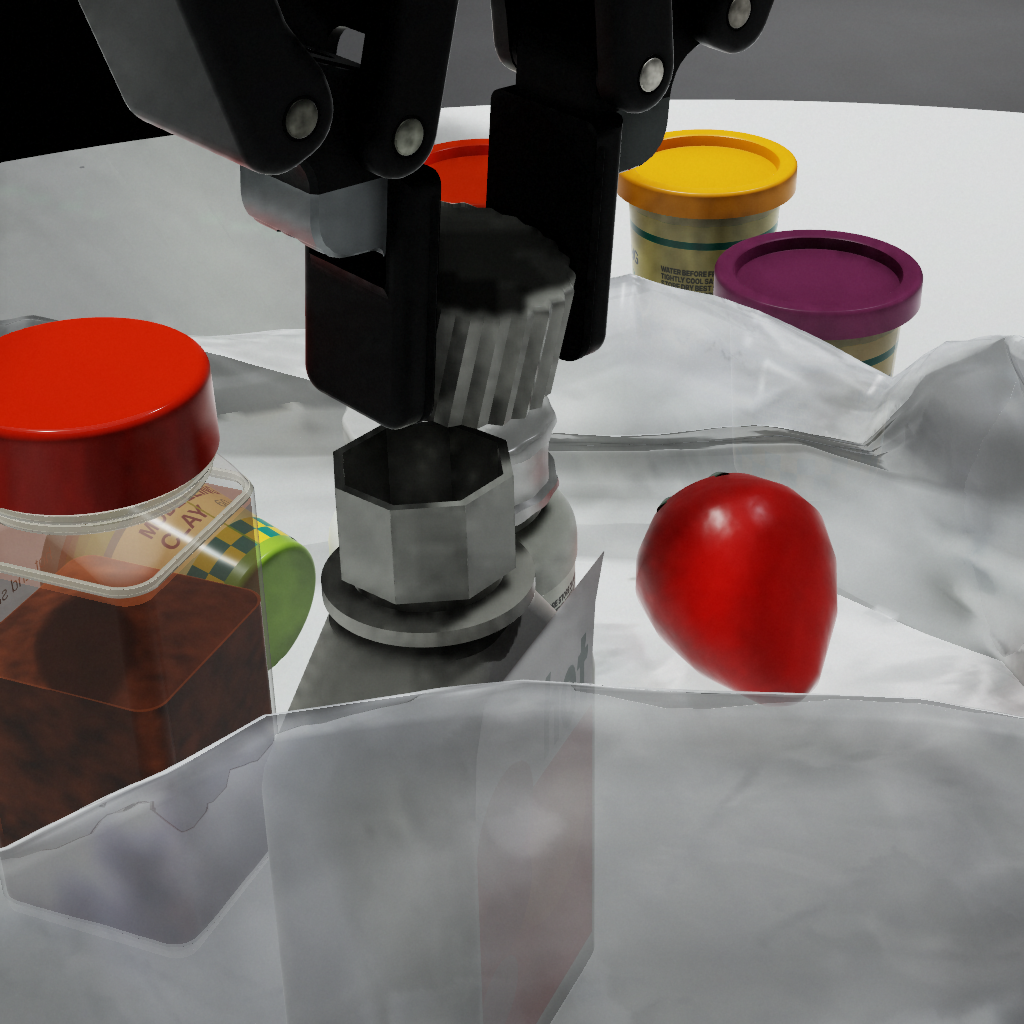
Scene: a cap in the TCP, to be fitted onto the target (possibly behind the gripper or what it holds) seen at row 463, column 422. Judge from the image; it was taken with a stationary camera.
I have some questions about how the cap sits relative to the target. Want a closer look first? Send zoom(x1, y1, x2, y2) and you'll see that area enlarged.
zoom(210, 120, 650, 560)
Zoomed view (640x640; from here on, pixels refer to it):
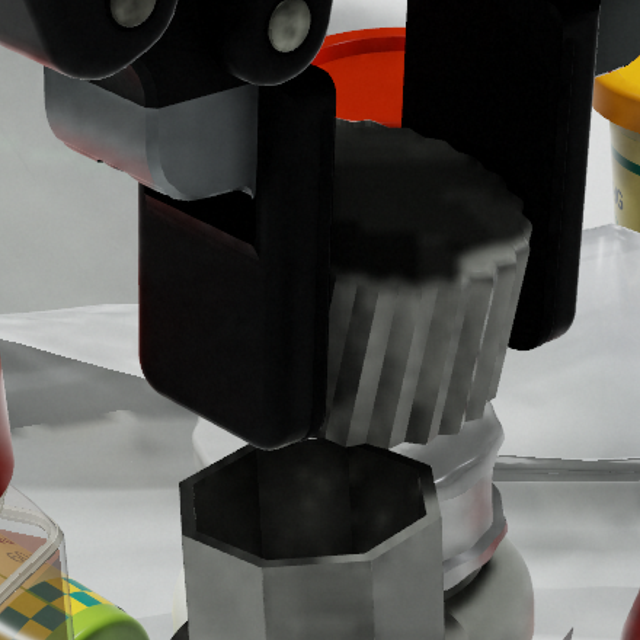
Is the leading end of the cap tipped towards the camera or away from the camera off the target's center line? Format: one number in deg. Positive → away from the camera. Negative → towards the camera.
7
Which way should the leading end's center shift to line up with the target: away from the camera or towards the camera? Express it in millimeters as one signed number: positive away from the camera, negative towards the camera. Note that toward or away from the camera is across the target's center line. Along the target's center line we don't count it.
-16
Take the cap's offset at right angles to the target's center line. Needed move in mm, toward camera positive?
16 mm
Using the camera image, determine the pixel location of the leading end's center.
(341, 353)
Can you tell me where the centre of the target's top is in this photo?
(309, 499)
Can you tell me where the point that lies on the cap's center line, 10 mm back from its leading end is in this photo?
(358, 272)
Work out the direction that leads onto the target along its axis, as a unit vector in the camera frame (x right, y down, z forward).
[0.02, 0.86, 0.51]
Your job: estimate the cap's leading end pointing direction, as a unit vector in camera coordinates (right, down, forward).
[-0.19, 0.78, 0.60]
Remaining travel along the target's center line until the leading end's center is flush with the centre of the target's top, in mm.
8 mm
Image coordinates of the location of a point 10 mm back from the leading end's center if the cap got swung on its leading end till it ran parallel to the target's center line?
(337, 265)
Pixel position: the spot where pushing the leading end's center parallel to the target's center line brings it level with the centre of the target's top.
(344, 425)
